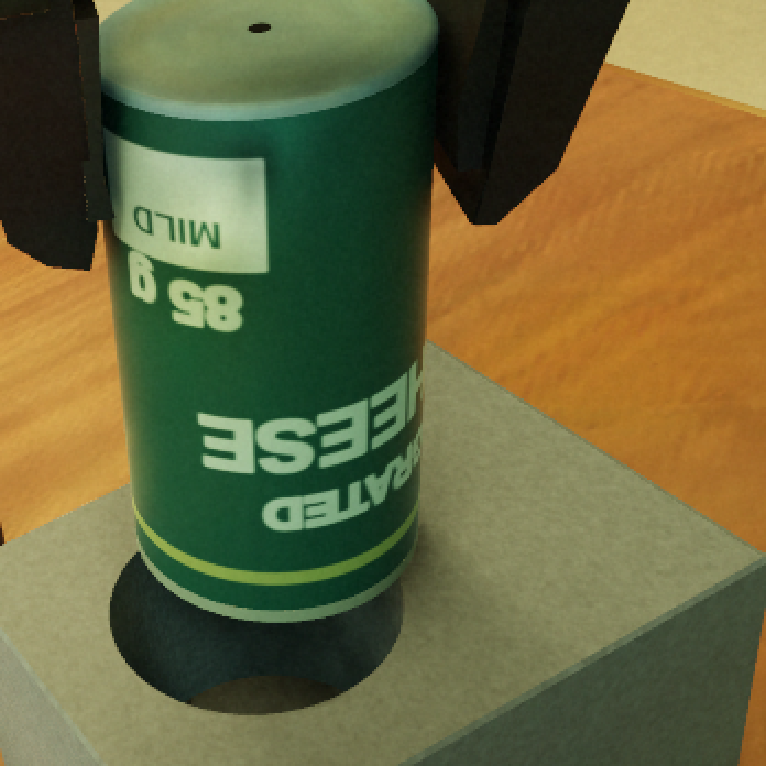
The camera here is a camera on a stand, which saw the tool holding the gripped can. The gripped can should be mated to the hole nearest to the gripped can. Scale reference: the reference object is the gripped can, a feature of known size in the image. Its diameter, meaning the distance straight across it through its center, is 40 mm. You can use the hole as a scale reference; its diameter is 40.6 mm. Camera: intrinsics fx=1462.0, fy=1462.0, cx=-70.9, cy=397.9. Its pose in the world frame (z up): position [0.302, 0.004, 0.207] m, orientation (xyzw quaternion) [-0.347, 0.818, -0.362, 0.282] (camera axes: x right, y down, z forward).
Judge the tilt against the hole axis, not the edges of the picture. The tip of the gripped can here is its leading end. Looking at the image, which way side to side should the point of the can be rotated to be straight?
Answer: Right
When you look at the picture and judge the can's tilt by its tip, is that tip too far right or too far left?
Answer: The tip is too far left.
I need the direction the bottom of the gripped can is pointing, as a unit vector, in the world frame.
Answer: [0.02, 0.04, -1.00]
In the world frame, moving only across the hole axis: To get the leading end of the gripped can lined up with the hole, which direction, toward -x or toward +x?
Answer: -x
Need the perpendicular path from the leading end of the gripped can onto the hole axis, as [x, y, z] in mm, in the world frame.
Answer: [-6.3, 11.8, 0.0]
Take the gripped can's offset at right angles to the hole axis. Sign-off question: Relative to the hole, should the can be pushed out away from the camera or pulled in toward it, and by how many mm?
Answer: In toward the camera, 12.7 mm
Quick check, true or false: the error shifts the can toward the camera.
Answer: False
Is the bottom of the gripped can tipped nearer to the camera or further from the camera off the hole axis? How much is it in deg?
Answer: Nearer, 1 degree
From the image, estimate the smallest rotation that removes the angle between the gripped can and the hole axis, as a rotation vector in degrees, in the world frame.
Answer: [-2, 1, 0]
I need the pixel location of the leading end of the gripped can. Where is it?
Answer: (273, 527)
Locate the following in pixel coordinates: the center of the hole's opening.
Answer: (252, 602)
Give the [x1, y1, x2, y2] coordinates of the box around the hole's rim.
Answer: [108, 506, 403, 714]
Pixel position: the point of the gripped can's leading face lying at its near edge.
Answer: (285, 626)
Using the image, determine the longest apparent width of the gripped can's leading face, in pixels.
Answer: 281 px
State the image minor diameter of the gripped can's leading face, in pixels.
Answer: 184 px
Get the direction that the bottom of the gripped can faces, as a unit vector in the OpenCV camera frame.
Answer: [0.16, 0.80, 0.58]
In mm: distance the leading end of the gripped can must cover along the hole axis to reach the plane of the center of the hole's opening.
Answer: 2.2 mm
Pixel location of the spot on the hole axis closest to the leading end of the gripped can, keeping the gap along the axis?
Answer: (251, 591)
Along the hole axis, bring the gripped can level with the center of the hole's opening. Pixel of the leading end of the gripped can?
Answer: (275, 538)
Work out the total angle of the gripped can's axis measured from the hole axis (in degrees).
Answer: 3 degrees
